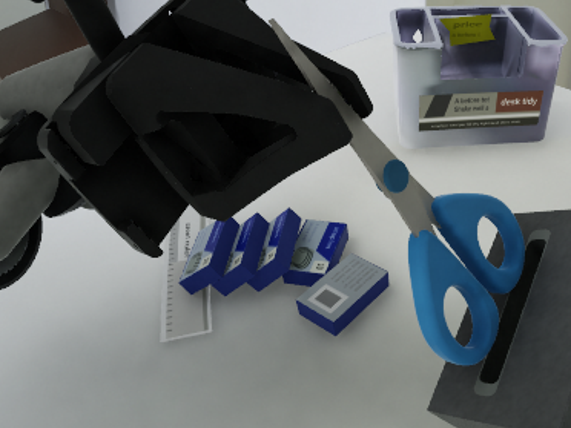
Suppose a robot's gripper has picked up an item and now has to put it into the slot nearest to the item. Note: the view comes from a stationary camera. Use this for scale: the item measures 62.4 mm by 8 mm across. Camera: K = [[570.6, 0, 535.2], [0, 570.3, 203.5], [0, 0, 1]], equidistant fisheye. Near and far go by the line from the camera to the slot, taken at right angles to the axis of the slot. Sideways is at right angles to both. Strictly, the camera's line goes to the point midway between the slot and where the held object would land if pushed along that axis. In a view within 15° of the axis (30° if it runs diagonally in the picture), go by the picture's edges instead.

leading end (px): (501, 308)
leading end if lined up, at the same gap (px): (508, 302)
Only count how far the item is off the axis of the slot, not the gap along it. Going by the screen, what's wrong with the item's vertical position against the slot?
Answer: It's low
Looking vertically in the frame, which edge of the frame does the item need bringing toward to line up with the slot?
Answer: The top edge
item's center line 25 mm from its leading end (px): (469, 270)
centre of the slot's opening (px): (514, 307)
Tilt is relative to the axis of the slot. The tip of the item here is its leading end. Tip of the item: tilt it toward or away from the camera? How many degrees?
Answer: Toward, 2°
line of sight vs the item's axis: 44 degrees
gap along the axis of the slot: 3.9 mm
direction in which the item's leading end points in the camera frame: [0.41, 0.65, 0.64]
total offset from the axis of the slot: 3.5 mm
